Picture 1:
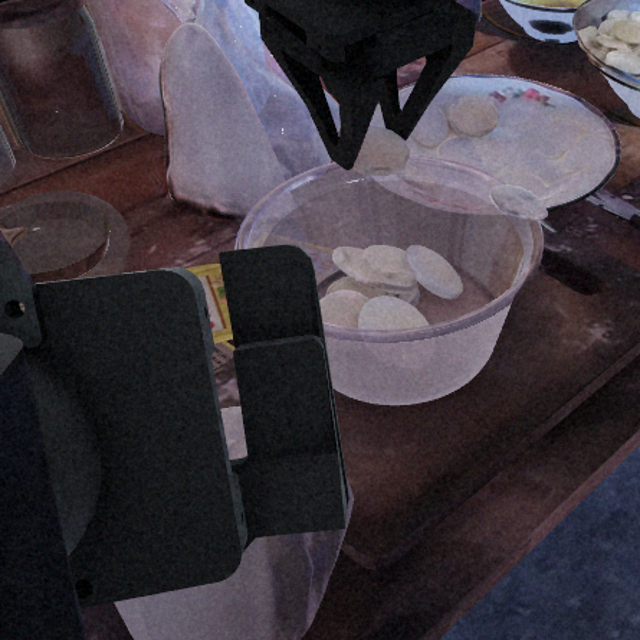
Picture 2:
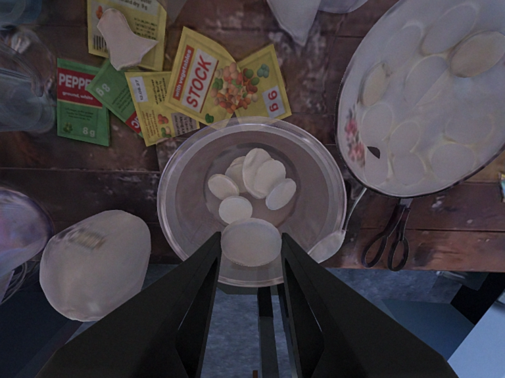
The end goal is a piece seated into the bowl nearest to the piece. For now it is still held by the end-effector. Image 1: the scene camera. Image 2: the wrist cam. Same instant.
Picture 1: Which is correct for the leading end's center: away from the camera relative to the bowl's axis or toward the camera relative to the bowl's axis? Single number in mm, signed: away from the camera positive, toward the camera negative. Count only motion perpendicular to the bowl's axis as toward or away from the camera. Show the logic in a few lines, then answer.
Picture 1: leading end at [372, 153], bowl at [392, 233]
Picture 2: leading end at [251, 240], bowl at [252, 217]
Let g be the gap along the axis, d the offset away from picture 1's camera, and s the offset to the right in picture 1
s ≈ -7.3 mm
In picture 1 it looks 44.4 mm out along the axis: 0.81 g + 0.59 d + 0.01 s = 44.4
In picture 2 it looks 15.1 mm out along the axis: 0.49 g - 0.65 d + 0.58 s = 15.1
Solving: g = 49.4 mm, d = 7.5 mm
Final answer: 7.5
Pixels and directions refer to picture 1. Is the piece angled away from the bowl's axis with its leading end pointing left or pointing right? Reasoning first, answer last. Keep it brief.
Leading end at [372, 153]
10 mm back along its center line: [373, 139]
If it were straight, that would be at [370, 137]
The difference has a component of 2.7 px right
At about 1.85 px/mm, that's 2.7 / 1.85 = 1.5 mm
Its tail end leans asin(1.5 / 10) = 9° that way, so its leading end points left
Final answer: Left
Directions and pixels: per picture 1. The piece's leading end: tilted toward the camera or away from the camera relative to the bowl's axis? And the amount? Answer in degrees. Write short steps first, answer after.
If it were straight, the piece would be seen about 59° from end-on
It's seen about 51° from end-on
Its tail end leans 59 - 51 = 8° toward the camera, so its leading end points away from the camera
Final answer: Away, 8°
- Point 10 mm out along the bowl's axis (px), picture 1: [391, 219]
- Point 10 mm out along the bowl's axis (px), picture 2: [252, 223]
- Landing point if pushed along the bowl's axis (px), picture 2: [251, 207]
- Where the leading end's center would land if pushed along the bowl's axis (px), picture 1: [379, 226]
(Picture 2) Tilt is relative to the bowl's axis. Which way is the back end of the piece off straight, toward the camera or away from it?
Away from the camera, by 11°.
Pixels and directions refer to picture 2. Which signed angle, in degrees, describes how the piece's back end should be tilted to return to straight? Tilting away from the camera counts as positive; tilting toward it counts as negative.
-11°
